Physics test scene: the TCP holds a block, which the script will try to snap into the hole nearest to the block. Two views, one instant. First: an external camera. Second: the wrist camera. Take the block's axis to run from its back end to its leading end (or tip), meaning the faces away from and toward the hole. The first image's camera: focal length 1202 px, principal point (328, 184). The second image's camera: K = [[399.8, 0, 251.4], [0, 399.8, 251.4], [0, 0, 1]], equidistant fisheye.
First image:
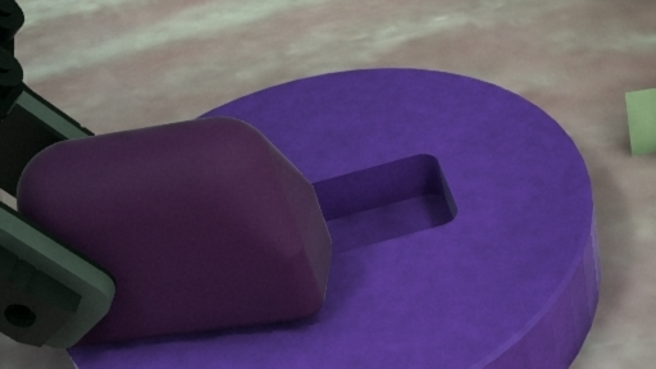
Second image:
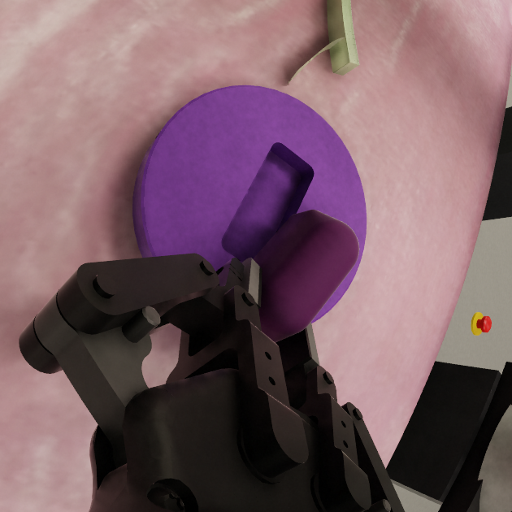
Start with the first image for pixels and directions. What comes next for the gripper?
Swing the block's back end 2° toward the viewer, pivoting on its leading end. Roll it 14° anticlockwise, as seen from its back end. Move the block 3.21 cm to the right and 1.35 cm away from the viewer. Then push it straight in.
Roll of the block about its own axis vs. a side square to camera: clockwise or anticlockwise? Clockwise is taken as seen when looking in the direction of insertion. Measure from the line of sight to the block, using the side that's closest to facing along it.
Clockwise
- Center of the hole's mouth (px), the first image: (315, 219)
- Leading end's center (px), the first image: (193, 293)
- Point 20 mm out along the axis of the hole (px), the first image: (295, 153)
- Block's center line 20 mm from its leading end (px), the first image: (163, 225)
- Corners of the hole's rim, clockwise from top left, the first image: (180, 219), (434, 149), (461, 219), (186, 294)
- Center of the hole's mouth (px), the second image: (271, 204)
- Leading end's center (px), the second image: (274, 275)
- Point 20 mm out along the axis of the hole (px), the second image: (293, 197)
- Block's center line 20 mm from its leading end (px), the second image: (295, 275)
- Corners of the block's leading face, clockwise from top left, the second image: (295, 210), (328, 249), (251, 344), (210, 305)
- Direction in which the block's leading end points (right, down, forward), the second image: [-0.41, 0.05, 0.91]
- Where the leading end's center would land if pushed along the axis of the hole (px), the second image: (272, 275)
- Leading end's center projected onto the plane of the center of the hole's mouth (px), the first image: (196, 299)
